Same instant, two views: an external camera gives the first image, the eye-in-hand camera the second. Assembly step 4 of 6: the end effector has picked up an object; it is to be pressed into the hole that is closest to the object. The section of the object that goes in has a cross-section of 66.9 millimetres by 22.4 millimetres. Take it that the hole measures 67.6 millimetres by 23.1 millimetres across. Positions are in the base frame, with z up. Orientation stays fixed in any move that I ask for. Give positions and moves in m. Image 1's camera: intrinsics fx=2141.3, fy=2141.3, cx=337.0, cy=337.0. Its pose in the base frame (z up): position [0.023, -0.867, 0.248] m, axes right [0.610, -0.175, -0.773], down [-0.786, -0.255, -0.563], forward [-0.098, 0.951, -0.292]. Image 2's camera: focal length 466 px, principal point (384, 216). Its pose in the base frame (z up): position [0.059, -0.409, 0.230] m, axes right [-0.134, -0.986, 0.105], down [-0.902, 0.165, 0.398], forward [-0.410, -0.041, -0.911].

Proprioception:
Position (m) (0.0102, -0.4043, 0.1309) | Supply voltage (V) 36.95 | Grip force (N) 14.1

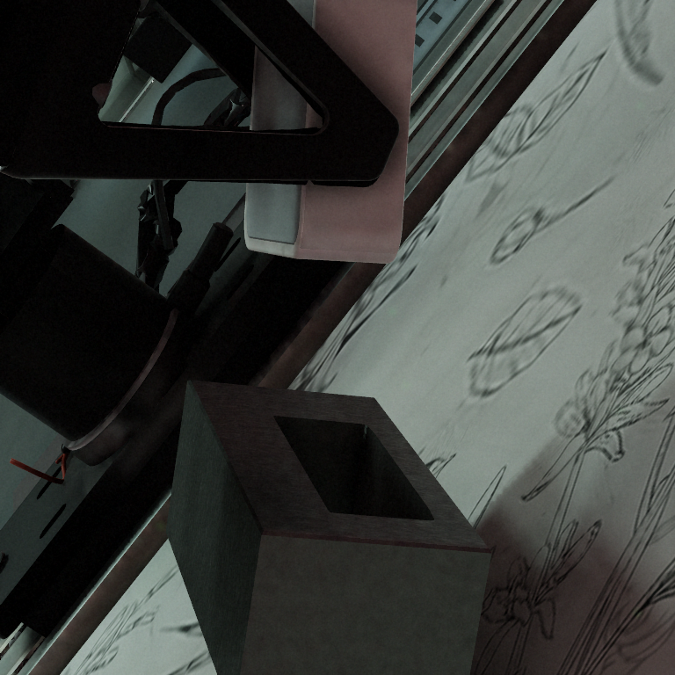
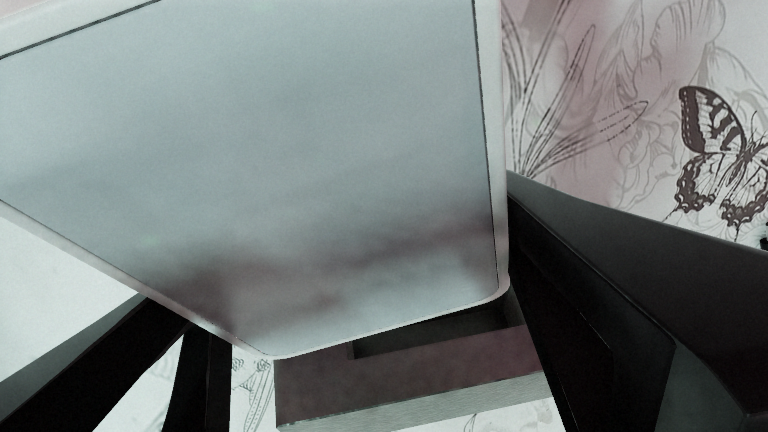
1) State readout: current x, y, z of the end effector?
(0.0102, -0.4043, 0.1309)

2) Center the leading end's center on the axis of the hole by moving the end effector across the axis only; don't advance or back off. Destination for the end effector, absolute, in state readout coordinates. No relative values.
(0.0154, -0.4238, 0.1216)
